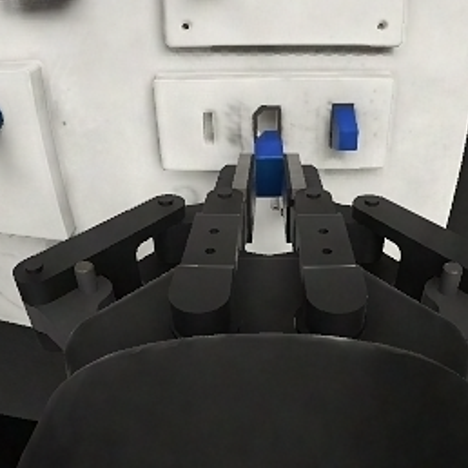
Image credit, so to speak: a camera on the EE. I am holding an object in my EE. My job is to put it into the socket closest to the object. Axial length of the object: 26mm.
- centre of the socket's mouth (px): [267, 127]
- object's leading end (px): [267, 146]
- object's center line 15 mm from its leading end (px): [268, 164]
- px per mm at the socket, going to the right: 2.1
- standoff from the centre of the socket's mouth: 10 mm
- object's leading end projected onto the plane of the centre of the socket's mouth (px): [267, 137]
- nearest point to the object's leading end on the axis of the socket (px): [267, 136]
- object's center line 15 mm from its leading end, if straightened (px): [268, 161]

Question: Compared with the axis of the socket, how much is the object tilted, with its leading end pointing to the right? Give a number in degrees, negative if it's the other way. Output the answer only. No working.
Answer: -1

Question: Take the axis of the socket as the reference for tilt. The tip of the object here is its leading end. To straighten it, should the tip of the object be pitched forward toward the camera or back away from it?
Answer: The tip should be pitched back away from the camera.

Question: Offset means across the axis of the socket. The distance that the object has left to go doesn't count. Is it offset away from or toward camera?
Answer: Away
